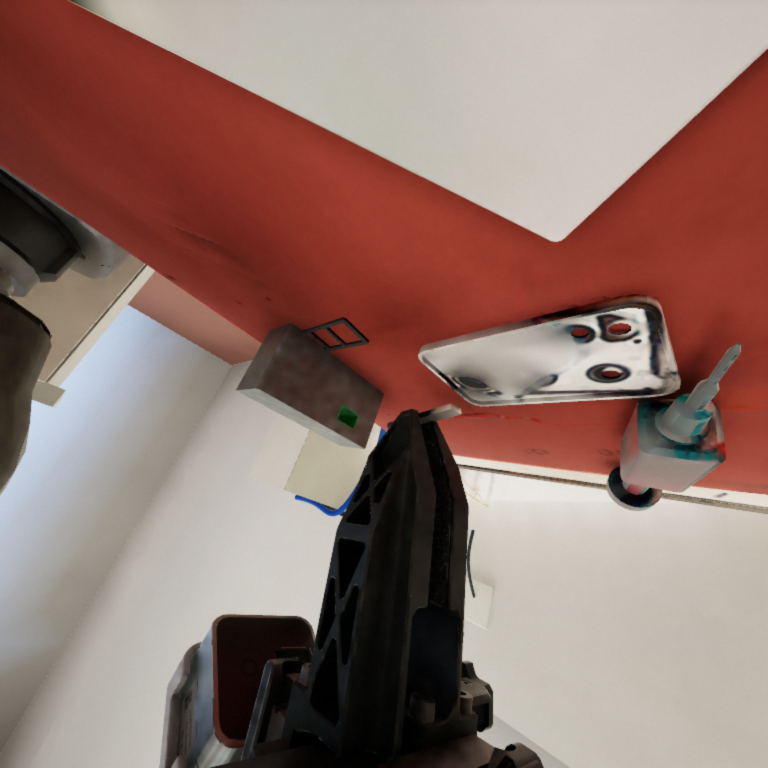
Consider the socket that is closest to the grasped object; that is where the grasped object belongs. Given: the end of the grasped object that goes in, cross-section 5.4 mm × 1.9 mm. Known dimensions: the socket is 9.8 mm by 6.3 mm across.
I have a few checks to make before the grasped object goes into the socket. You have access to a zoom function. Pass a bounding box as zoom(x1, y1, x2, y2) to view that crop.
zoom(290, 340, 480, 530)
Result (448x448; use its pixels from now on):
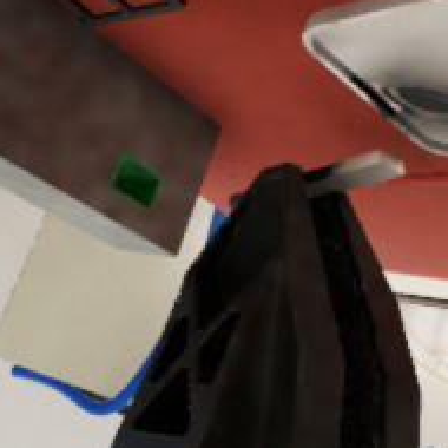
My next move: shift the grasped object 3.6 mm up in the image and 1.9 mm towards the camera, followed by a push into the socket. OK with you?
Not yet. Swing the grasped object's rear end 13 degrees down in the image and 3 degrees away from the camera, pivoting on its leading end. Roll it 9 degrees clockwise, as seen from its rear end. Then make that move, and slide it straight in.
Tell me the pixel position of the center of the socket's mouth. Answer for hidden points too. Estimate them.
(137, 182)
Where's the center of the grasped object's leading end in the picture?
(235, 207)
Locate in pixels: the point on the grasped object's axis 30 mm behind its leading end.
(388, 165)
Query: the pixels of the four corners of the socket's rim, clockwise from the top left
(124, 154), (160, 178), (149, 208), (111, 186)
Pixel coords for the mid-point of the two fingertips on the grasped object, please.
(312, 178)
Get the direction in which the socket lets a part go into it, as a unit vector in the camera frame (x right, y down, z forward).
[-0.72, 0.06, 0.69]
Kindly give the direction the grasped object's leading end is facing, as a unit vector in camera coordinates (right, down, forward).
[-0.67, 0.29, 0.68]
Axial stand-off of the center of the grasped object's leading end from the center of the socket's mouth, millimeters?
23.1 mm
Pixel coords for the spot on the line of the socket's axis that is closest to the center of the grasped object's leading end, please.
(228, 184)
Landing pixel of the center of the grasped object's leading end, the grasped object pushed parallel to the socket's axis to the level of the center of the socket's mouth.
(143, 202)
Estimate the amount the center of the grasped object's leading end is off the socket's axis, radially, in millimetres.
4.1 mm
